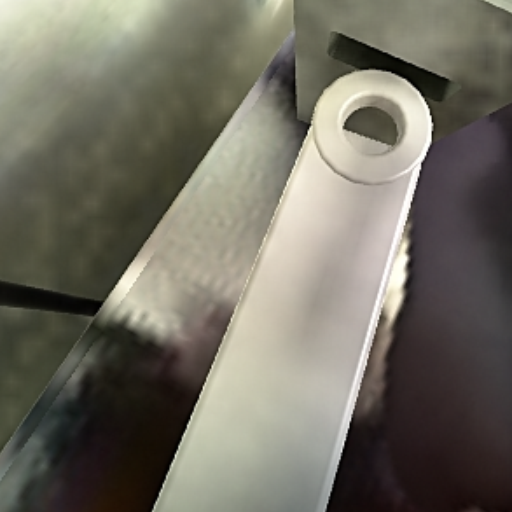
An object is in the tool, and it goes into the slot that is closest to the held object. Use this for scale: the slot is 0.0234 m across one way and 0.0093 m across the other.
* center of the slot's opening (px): (390, 69)
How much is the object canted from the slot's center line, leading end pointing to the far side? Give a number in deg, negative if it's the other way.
0
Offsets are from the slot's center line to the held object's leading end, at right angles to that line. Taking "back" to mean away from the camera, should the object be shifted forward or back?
forward
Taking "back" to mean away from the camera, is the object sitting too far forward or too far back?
too far back
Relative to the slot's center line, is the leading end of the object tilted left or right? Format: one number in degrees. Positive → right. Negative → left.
-1
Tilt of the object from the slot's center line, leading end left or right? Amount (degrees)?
1 deg left
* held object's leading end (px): (388, 77)
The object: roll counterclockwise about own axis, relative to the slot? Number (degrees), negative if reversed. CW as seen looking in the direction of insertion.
8
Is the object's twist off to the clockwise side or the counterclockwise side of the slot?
counterclockwise
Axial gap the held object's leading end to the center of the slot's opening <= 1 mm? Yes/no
yes
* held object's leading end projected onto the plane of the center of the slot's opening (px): (389, 75)
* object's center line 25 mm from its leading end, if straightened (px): (338, 213)
